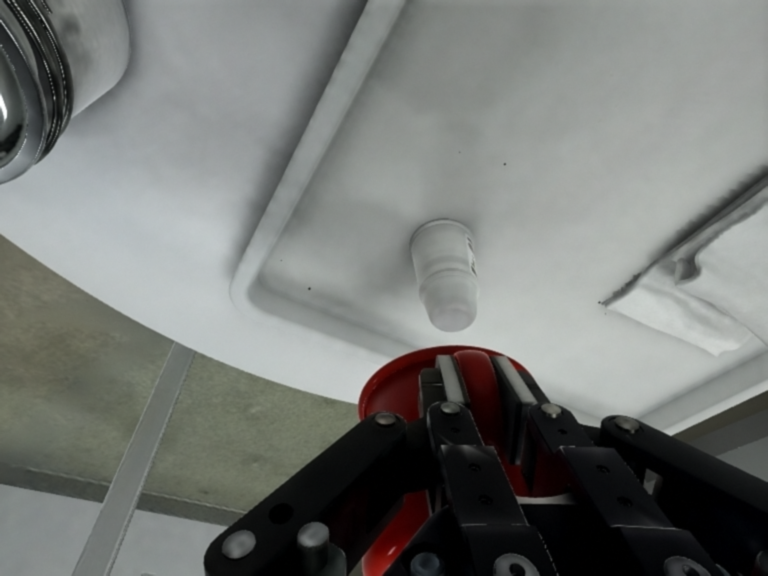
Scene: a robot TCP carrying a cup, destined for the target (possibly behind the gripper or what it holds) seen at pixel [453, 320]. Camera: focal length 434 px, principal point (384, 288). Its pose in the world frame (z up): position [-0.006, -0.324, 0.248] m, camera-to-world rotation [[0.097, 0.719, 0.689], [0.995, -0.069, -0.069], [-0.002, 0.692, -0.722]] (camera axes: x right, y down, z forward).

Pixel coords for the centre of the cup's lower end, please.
(447, 406)
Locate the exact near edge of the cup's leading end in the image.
(437, 343)
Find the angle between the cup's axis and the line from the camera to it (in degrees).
53°
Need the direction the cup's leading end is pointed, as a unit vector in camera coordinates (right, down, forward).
[0.01, -0.60, 0.80]
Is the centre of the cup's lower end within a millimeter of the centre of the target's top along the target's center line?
no
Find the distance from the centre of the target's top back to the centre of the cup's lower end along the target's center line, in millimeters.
51.5 mm
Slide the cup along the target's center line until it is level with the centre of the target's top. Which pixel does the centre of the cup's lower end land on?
(438, 329)
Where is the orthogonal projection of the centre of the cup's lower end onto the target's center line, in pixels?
(465, 397)
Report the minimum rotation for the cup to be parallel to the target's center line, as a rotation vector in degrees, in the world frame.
[0, 7, 0]
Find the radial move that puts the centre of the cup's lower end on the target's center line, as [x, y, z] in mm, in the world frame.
[-7.4, 9.0, 0.0]
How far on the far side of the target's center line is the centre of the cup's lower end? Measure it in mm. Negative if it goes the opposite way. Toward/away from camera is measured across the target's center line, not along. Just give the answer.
6.6
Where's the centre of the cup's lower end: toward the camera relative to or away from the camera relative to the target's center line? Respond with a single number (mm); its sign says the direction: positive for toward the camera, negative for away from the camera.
-6.6
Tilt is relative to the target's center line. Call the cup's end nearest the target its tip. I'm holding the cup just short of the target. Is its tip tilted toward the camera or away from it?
Away from the camera.
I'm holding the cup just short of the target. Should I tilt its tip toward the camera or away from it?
Toward the camera.
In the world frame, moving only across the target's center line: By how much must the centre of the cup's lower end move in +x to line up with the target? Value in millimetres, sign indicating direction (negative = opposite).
-7.4
